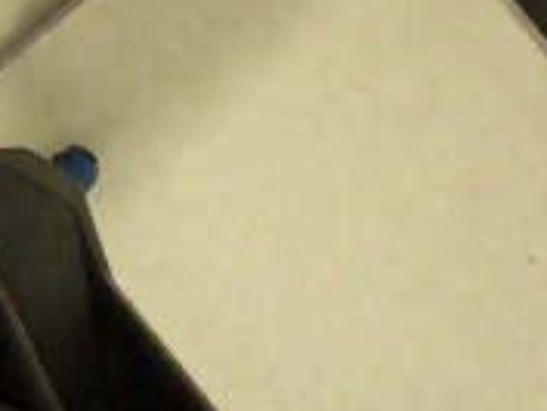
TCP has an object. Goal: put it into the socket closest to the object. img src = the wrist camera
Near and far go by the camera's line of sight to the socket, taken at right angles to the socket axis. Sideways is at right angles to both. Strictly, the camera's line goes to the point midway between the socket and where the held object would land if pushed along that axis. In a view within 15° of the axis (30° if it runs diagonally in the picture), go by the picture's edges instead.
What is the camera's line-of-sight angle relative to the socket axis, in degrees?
25.9°
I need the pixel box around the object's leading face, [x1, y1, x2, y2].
[50, 149, 95, 192]
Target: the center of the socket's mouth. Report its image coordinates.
[74, 169]
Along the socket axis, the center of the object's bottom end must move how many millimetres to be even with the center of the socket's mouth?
1.7 mm
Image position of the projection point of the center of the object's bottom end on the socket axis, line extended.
[71, 172]
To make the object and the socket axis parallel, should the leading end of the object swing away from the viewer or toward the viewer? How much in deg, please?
Can't tell exactly from this view: probably between 26.0° toward and 10.0° away. I'd look again from closer, or from another side.
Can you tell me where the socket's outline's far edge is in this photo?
[62, 188]
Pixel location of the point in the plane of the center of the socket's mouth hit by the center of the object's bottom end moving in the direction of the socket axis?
[75, 167]
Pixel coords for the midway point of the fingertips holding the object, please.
[16, 198]
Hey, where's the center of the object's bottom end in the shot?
[72, 171]
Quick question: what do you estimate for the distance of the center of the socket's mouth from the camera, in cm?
16.9 cm
